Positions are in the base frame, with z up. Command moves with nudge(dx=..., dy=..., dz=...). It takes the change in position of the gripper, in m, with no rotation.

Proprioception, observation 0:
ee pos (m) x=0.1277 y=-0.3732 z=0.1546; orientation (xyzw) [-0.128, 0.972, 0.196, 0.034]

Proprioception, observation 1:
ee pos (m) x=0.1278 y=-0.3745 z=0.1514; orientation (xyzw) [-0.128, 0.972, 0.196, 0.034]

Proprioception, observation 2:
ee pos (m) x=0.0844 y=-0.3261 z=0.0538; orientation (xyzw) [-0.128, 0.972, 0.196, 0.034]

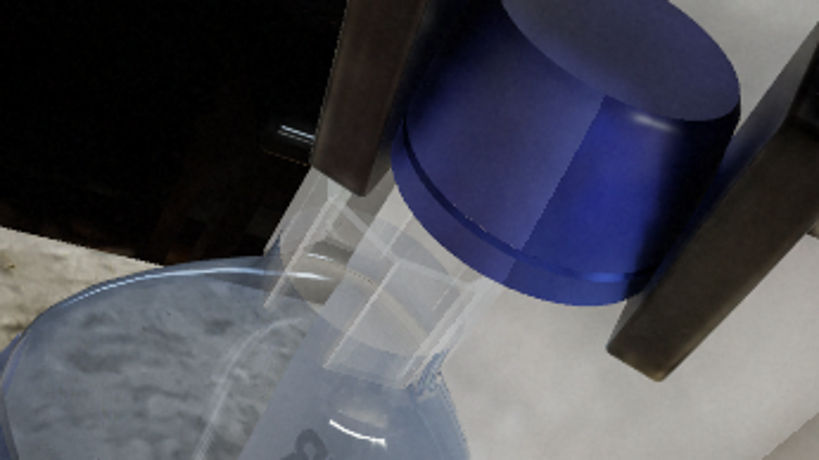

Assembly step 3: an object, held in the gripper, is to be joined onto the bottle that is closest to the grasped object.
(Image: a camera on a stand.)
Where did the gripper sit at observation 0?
x=0.1277 y=-0.3732 z=0.1546
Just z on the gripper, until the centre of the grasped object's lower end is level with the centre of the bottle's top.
nudge(dx=0.0000, dy=0.0000, dz=-0.0094)
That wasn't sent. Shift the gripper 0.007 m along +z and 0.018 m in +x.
nudge(dx=0.0180, dy=0.0000, dz=0.0070)
